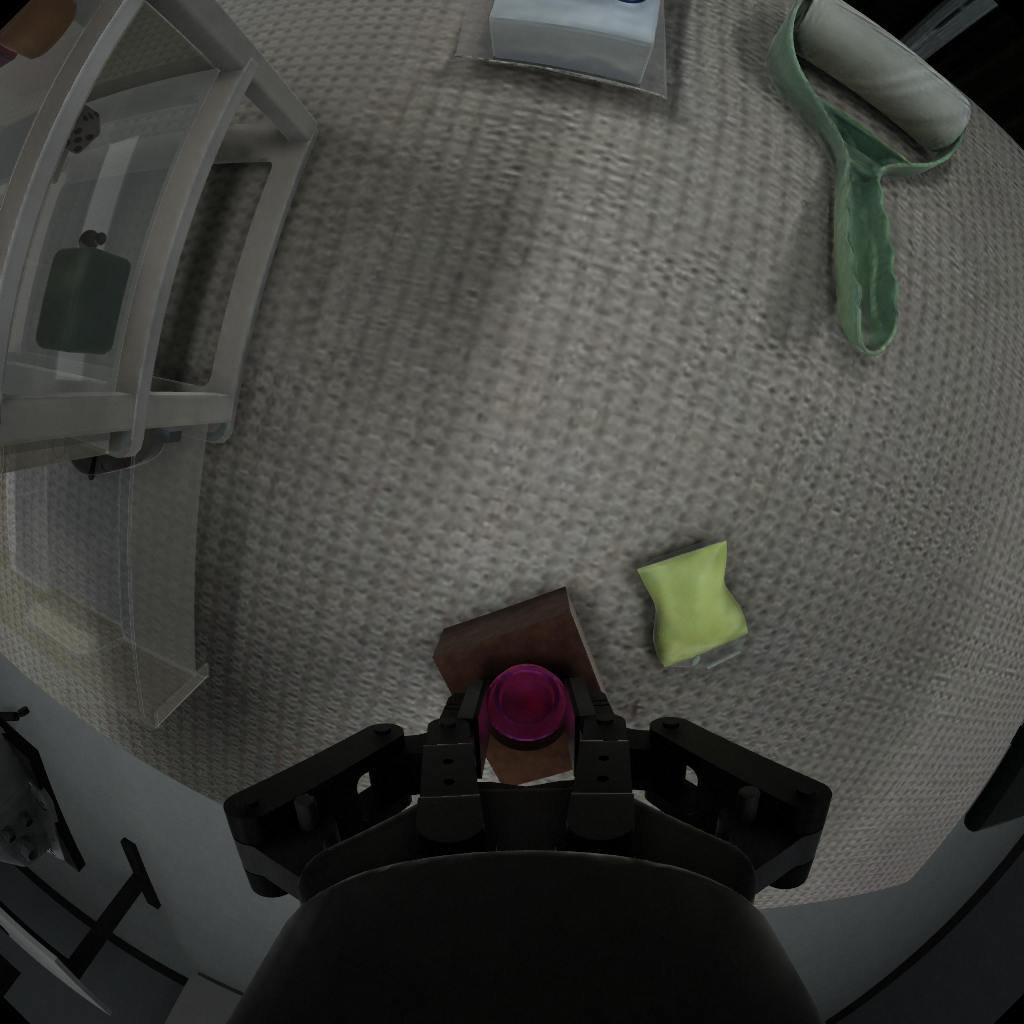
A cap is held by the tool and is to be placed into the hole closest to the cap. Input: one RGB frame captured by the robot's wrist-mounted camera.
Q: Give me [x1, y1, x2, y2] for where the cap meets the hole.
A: [440, 560, 690, 810]
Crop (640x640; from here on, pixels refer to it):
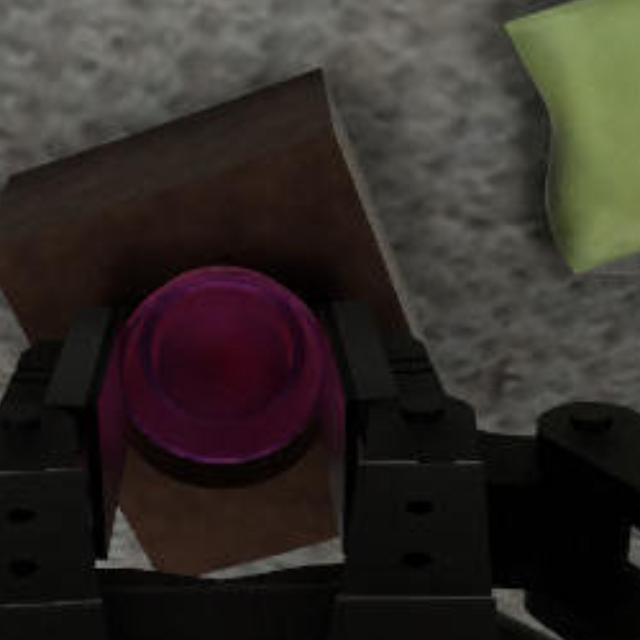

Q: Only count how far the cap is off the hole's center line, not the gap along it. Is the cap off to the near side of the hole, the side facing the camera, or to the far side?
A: near

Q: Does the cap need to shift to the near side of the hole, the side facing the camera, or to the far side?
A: far

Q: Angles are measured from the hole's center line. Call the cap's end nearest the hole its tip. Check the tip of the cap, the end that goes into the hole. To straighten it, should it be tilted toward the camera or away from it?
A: Toward the camera

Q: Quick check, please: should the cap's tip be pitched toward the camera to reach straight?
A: Yes
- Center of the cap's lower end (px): (222, 343)
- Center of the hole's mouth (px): (221, 411)
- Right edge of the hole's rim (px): (324, 412)
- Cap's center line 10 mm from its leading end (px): (222, 371)
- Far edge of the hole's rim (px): (219, 489)
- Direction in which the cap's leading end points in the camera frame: [0.03, -0.04, 1.00]
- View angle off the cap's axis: 24 deg
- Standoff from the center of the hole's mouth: 0.68 cm
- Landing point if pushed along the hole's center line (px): (222, 319)
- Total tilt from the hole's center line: 9 deg
